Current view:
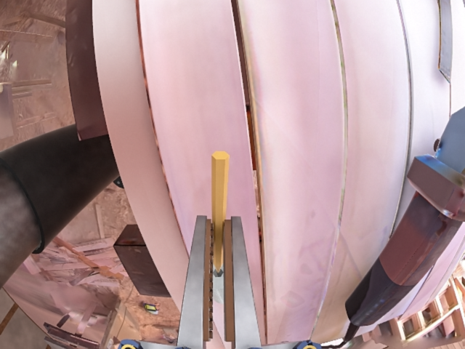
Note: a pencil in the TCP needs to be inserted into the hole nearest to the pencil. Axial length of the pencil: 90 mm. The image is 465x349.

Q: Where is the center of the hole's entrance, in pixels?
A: [218, 272]
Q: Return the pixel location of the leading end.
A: [218, 272]
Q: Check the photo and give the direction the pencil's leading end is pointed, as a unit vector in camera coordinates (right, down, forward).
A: [-0.06, 0.80, 0.60]
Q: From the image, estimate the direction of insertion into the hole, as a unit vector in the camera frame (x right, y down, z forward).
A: [0.10, 0.79, 0.61]
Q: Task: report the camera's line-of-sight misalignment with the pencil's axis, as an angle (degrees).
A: 26.4
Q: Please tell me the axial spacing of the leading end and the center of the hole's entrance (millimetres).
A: 0
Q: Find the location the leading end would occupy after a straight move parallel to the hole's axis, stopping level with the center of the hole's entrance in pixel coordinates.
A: [218, 272]
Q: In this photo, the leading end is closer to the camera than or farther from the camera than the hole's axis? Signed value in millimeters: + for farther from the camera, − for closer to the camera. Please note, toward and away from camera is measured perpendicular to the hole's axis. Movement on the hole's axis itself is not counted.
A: 0
